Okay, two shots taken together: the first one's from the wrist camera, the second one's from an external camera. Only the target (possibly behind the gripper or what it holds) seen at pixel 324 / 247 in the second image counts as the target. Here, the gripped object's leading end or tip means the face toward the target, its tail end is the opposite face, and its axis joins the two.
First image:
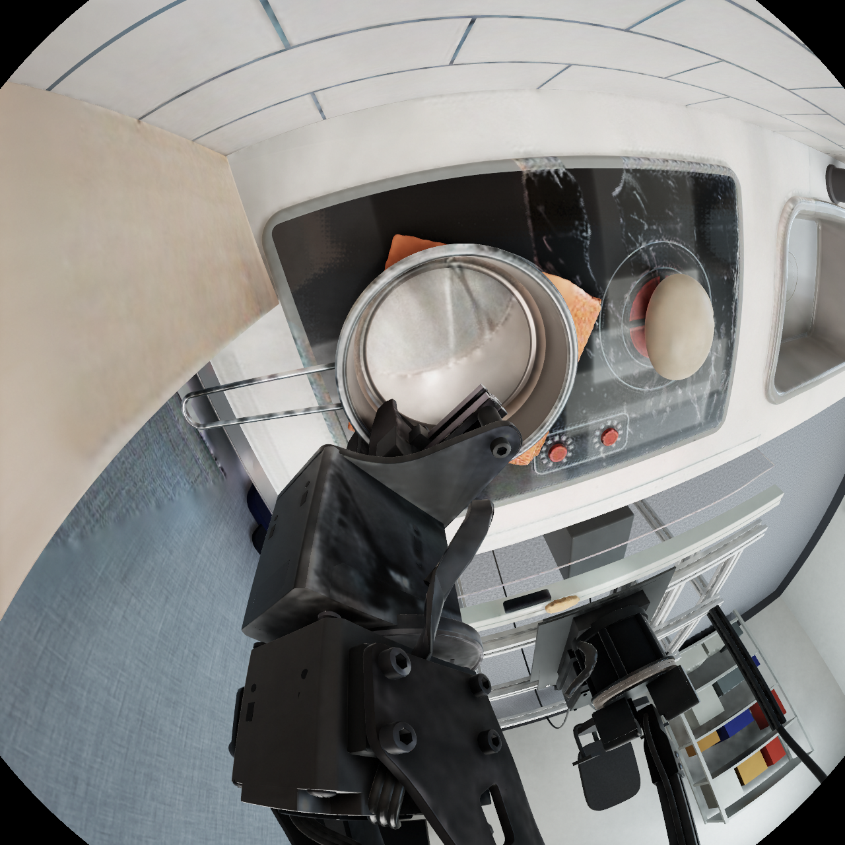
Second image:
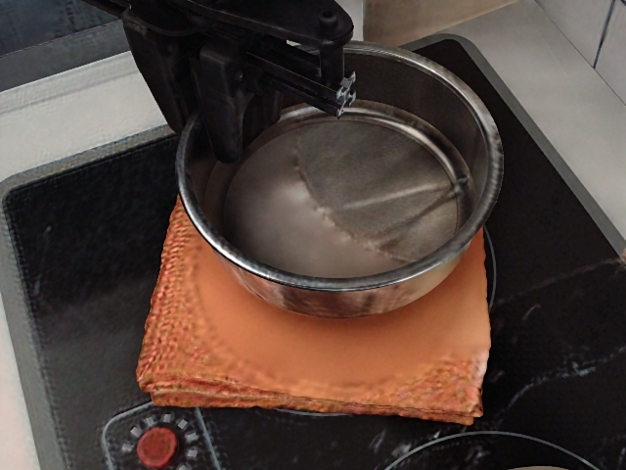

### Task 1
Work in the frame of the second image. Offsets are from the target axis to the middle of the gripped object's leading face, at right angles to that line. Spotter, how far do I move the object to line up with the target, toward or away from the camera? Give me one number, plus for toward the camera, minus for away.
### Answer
+13.6 mm

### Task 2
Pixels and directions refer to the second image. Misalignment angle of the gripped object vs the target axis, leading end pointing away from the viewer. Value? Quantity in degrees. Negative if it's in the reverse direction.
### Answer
-0.3

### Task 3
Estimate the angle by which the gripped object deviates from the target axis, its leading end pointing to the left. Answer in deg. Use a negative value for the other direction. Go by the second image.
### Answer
0.7

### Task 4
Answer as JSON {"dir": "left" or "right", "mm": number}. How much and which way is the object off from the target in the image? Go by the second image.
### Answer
{"dir": "right", "mm": 5.9}

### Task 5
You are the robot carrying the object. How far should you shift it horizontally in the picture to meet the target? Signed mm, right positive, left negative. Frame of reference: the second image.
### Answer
-5.9 mm

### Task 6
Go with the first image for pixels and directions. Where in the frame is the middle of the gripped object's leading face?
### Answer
(451, 351)

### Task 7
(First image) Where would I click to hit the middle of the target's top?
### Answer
(475, 364)

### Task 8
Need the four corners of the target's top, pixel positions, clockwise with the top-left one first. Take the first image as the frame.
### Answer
(394, 223), (604, 296), (529, 468), (343, 437)

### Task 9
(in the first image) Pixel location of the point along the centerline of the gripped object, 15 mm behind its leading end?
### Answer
(457, 362)

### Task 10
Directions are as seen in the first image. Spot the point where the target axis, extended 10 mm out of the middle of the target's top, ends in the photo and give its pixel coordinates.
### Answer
(481, 371)

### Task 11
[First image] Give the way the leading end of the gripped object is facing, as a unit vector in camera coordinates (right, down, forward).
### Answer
[-0.11, -0.48, 0.87]

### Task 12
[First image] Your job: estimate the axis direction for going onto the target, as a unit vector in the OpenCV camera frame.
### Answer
[-0.11, -0.49, 0.86]

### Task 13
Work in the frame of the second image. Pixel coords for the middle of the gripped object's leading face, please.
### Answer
(339, 208)

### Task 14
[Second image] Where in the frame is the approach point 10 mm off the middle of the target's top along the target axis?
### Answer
(322, 229)

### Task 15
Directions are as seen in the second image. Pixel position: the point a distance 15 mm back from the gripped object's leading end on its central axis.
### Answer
(338, 179)

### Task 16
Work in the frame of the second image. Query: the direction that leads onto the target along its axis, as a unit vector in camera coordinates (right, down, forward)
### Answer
[0.05, 0.57, 0.82]

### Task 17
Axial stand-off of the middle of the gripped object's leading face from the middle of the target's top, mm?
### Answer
2.4 mm

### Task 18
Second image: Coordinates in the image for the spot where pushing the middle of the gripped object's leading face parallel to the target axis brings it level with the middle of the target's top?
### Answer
(339, 212)

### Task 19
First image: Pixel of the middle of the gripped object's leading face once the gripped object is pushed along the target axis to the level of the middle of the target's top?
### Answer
(450, 349)
